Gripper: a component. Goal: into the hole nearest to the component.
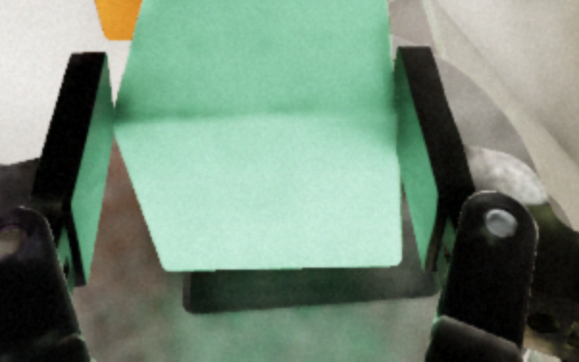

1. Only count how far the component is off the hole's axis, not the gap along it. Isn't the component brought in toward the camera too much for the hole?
No
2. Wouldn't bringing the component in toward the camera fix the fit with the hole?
Yes
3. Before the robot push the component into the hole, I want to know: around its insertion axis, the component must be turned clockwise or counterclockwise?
Counterclockwise
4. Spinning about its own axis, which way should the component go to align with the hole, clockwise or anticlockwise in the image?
It should go anticlockwise.
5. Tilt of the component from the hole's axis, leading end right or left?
Right
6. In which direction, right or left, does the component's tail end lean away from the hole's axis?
Left
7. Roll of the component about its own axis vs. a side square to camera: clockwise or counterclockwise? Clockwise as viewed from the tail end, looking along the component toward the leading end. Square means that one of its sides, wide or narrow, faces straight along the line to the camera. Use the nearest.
Clockwise
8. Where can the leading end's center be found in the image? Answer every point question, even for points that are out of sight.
(284, 172)
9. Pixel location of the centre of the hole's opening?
(304, 193)
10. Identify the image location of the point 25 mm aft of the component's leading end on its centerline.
(271, 116)
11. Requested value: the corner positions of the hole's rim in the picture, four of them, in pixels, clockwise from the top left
(192, 112), (403, 96), (445, 295), (180, 315)
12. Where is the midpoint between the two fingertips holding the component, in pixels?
(252, 66)
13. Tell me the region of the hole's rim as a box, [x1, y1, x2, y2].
[180, 96, 445, 315]
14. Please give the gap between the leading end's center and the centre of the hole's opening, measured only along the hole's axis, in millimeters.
5 mm
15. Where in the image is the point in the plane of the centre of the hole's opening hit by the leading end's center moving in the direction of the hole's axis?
(285, 183)
